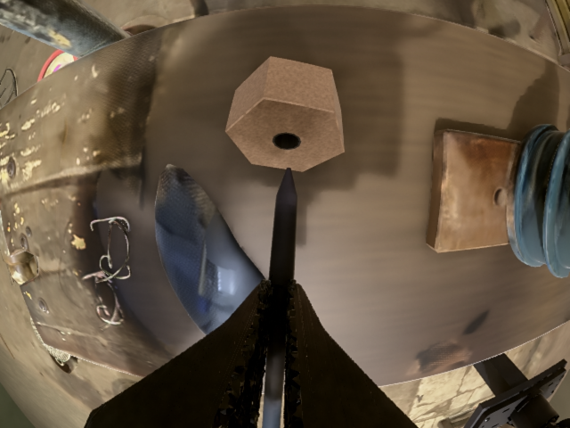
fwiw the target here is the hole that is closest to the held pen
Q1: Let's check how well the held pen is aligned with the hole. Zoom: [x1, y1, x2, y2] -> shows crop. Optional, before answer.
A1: [210, 80, 380, 250]
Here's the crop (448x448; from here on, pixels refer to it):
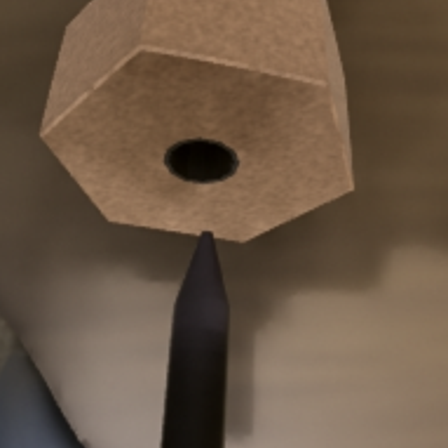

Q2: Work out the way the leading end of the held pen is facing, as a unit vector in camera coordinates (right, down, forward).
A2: [0.07, -0.97, 0.24]

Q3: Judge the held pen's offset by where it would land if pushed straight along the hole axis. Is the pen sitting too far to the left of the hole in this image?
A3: No

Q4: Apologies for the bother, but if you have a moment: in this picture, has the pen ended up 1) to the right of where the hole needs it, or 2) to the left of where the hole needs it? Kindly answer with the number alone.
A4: 1

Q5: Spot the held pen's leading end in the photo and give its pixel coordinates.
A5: [206, 233]

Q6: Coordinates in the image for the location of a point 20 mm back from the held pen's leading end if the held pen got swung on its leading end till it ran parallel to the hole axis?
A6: [199, 349]

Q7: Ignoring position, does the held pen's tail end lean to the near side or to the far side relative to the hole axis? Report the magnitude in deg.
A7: 7.5° to the far side

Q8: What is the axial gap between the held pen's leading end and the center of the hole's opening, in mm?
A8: 14.0

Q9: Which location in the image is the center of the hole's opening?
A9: [201, 162]
